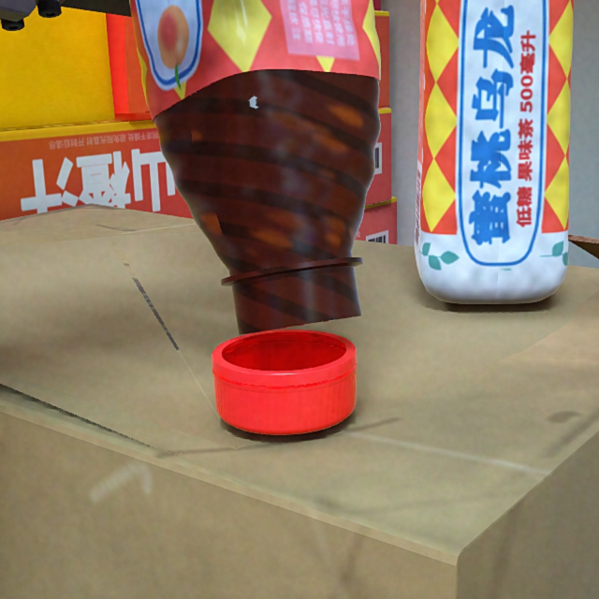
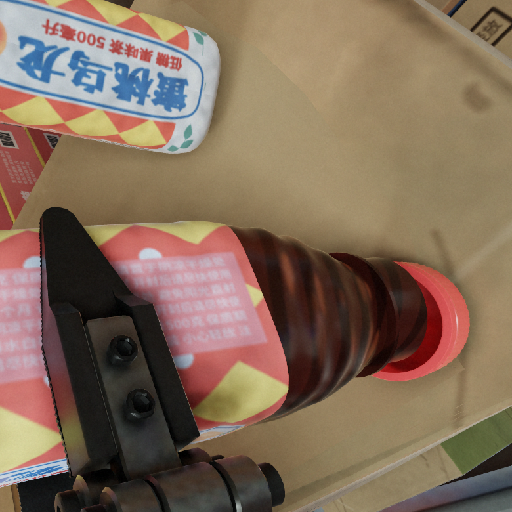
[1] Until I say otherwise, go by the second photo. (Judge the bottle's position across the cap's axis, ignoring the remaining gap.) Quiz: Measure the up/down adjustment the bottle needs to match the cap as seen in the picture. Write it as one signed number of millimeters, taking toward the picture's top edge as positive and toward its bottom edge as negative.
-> -4.0 mm
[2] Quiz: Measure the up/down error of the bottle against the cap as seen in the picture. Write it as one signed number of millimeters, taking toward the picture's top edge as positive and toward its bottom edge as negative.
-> +4.0 mm
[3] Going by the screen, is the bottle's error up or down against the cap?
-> The error is up on the screen.
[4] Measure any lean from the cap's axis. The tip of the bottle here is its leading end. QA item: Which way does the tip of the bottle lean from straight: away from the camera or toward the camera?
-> The tip leans 18° toward the camera.
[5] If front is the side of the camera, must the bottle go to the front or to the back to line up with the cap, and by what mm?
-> To the back, 2.6 mm.
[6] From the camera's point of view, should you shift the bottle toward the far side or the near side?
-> The far side
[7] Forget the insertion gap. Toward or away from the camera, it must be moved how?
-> Away from the camera
